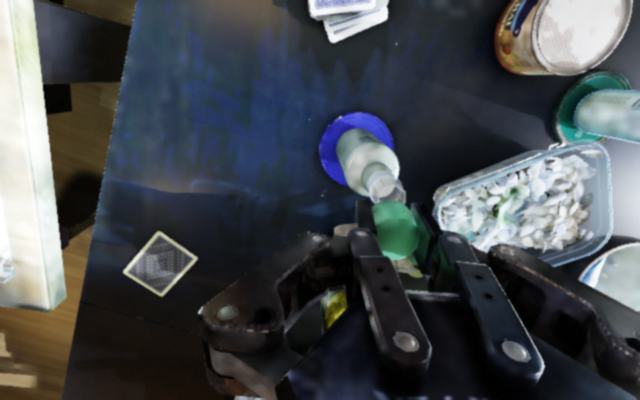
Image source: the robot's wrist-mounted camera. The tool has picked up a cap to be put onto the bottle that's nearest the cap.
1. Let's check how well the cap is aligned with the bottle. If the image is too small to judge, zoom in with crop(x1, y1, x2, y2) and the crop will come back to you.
crop(320, 150, 440, 270)
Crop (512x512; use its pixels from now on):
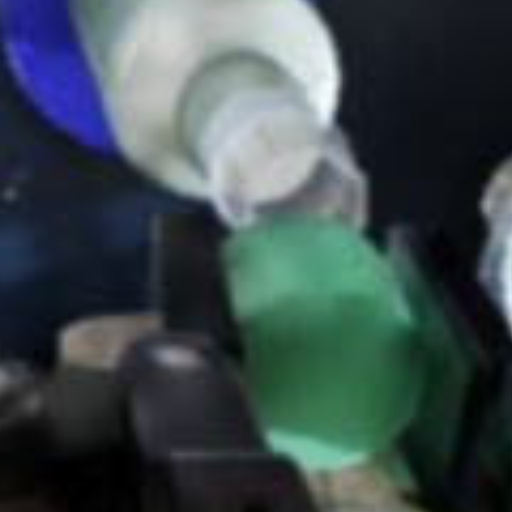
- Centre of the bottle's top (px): (304, 208)
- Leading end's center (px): (291, 299)
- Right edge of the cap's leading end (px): (389, 302)
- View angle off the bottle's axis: 27°
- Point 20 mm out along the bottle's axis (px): (341, 260)
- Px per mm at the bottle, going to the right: 6.3
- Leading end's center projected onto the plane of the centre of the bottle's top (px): (234, 198)
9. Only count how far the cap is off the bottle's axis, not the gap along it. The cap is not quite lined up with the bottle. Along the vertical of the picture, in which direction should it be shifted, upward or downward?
Downward
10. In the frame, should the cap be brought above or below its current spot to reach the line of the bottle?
Below
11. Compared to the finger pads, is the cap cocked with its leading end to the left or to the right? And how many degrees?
0°
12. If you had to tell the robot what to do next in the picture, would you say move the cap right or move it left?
I'd say move it right.
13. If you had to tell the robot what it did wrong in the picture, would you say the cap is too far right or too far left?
I'd say it's too far left.
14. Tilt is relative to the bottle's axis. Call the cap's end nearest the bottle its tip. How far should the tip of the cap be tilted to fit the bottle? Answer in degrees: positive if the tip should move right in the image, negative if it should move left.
-6°
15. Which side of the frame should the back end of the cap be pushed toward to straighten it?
Right
